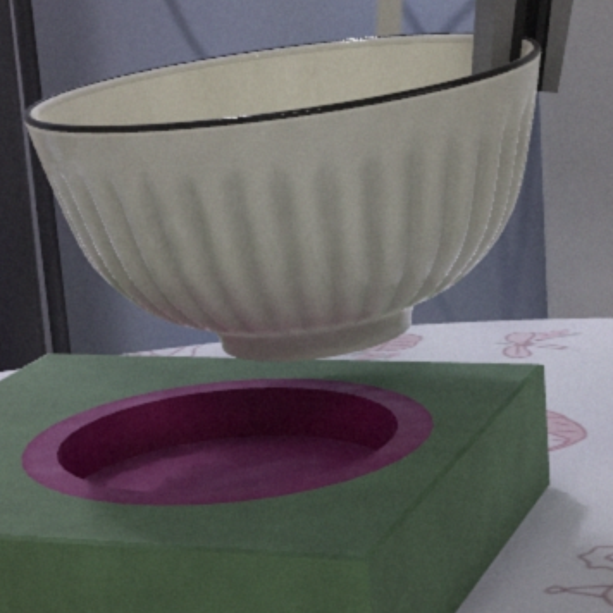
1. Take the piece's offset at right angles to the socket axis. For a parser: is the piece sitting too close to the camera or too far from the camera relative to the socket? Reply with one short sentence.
It is too far from the camera.

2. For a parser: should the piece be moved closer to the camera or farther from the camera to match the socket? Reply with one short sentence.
It should be moved closer to the camera.

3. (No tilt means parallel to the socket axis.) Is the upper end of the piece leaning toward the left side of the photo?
Yes

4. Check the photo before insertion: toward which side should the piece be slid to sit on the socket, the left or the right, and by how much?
The left, 22.9 mm

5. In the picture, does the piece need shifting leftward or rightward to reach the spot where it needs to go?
It needs shifting leftward.
